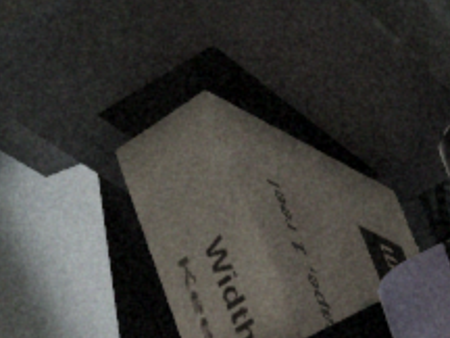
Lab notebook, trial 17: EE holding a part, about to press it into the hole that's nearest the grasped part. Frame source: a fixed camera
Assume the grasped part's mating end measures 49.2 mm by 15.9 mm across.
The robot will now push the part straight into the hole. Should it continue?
Not yet. Roll the part 6° clockwise, as seen from its rear end. Shift the part 3 mm nearer to the camera. Then push it straight in.
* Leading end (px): (260, 170)
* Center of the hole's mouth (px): (246, 146)
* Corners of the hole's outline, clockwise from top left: (96, 114), (212, 44), (381, 175), (276, 236)
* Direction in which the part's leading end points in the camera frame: [-0.33, -0.78, 0.53]
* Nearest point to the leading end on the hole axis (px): (252, 162)
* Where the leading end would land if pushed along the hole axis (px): (254, 154)
